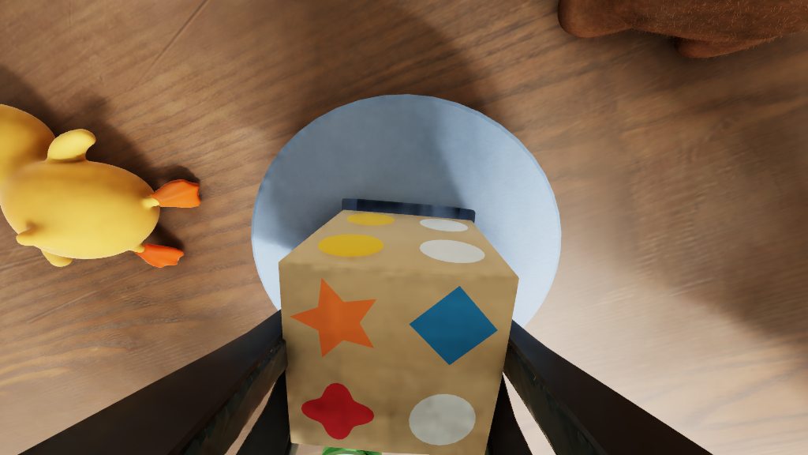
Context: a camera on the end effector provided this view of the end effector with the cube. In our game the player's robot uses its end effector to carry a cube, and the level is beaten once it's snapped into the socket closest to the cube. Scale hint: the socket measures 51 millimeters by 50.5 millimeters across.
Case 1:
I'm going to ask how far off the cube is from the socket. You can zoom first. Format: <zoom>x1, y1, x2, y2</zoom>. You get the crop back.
<zoom>250, 115, 590, 455</zoom>
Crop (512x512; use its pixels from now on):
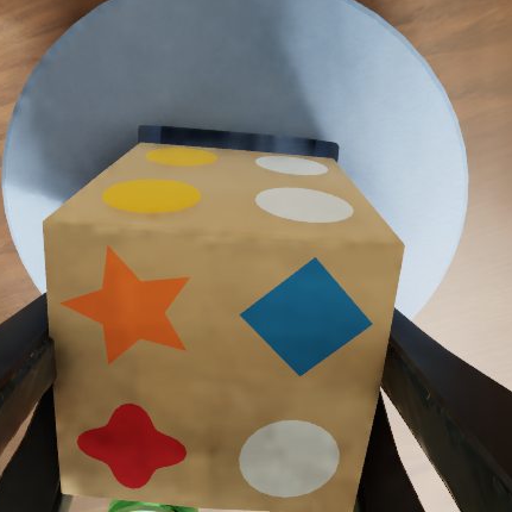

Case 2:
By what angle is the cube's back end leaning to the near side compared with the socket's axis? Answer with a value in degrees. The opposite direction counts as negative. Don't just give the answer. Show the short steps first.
If it were straight, the cube would be seen about 31° from end-on
It's seen about 26° from end-on
Its back end leans 31 - 26 = 5° to the near side, so its leading end points to the far side
So: 5

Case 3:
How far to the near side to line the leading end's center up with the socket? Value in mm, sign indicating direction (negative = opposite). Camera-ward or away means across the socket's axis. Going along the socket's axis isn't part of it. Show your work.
Leading end at [228, 238], socket at [230, 223]
Gap along the axis ≈ 2.3 mm
Pushed straight in, it lands at [228, 233]
Its miss has a component of 10.7 px to the far side
Scale that way ≈ 3.26 px/mm
Offset = 10.7 / 3.26 = 3.3 mm
So: 3.3
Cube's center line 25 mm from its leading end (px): [223, 291]
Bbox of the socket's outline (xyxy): [135, 121, 342, 308]
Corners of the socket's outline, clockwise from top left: [137, 121], [342, 141], [308, 308], [135, 291]
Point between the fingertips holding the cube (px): [223, 282]
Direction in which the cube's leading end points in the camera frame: [0.03, -0.28, 0.96]
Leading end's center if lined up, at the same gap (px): [229, 227]
